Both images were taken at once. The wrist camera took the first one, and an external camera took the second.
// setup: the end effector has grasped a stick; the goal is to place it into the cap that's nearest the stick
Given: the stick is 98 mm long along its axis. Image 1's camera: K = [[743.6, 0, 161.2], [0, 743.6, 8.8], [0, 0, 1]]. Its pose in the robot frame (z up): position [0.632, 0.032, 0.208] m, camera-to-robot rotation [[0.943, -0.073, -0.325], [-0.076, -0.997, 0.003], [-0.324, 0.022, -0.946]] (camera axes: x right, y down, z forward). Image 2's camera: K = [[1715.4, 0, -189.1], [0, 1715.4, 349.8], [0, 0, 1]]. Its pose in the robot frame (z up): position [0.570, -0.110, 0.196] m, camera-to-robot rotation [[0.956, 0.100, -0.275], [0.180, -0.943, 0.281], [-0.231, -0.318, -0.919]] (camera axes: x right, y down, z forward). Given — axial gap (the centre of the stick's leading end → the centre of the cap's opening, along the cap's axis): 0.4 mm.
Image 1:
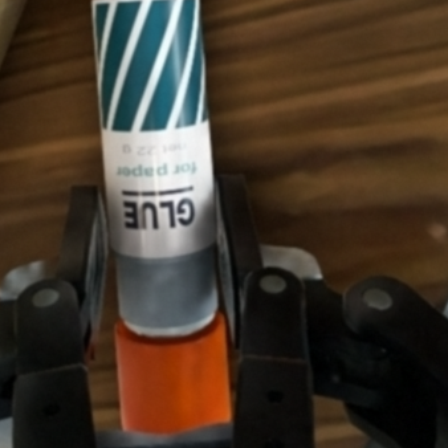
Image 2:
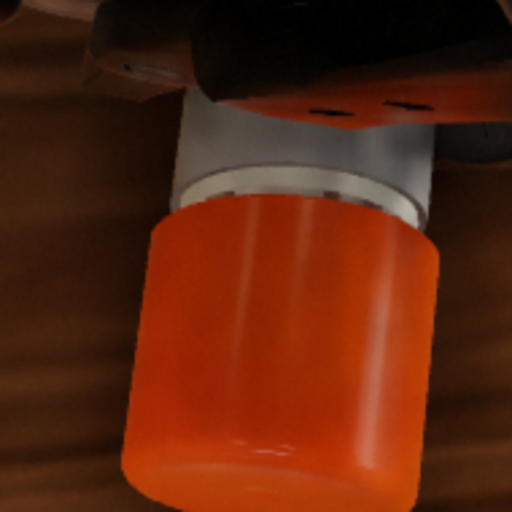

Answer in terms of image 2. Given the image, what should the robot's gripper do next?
It's lined up and straight, so push it straight in.
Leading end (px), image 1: (169, 320)
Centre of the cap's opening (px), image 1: (169, 322)
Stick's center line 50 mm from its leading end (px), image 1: (153, 119)
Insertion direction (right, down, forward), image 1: [0.08, 1.00, 0.00]
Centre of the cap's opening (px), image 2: (291, 249)
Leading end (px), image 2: (292, 245)
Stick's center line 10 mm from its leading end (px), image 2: (302, 153)
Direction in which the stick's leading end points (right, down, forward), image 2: [-0.18, 0.94, -0.29]
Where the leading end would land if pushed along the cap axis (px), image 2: (292, 250)
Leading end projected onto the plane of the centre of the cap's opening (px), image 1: (169, 322)

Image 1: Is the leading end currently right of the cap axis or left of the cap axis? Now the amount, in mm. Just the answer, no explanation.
Right, 0.1 mm
